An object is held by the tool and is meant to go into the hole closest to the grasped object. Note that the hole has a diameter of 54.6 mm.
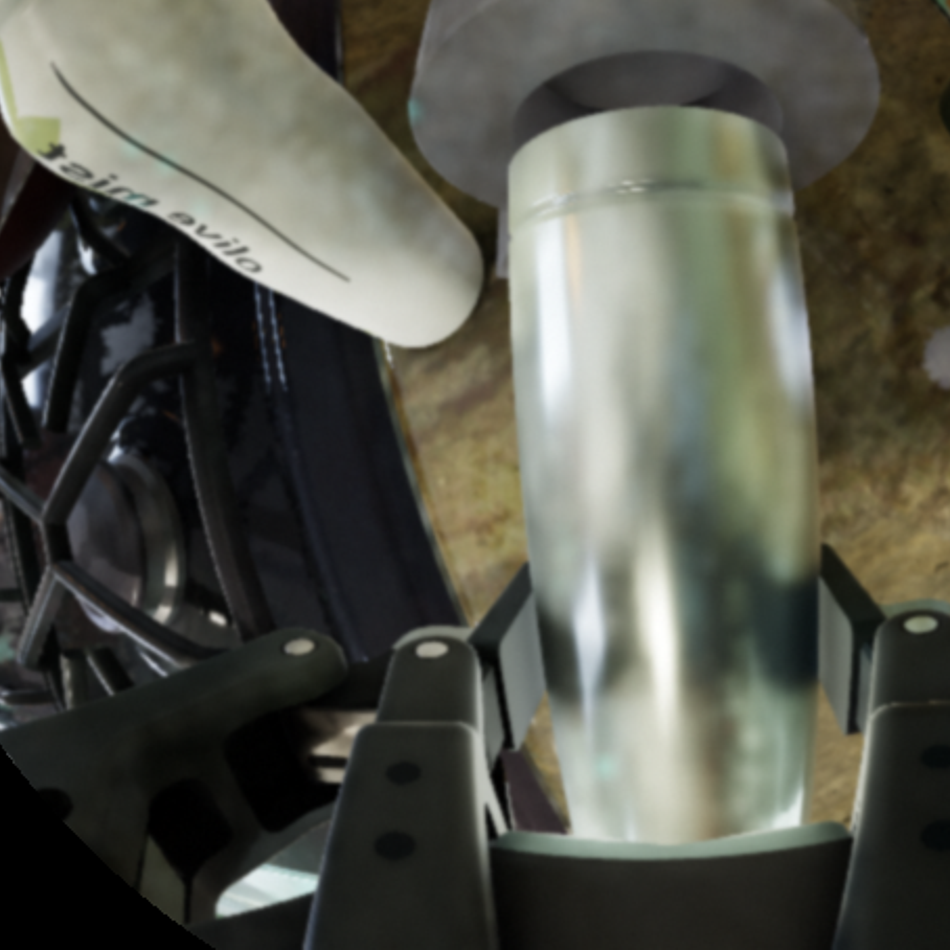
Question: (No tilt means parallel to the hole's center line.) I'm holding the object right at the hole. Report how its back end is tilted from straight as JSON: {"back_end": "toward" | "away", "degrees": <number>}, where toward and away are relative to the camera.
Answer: {"back_end": "away", "degrees": 8.0}

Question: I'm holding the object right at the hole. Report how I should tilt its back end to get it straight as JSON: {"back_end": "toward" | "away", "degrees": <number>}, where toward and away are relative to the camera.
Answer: {"back_end": "toward", "degrees": 8.0}
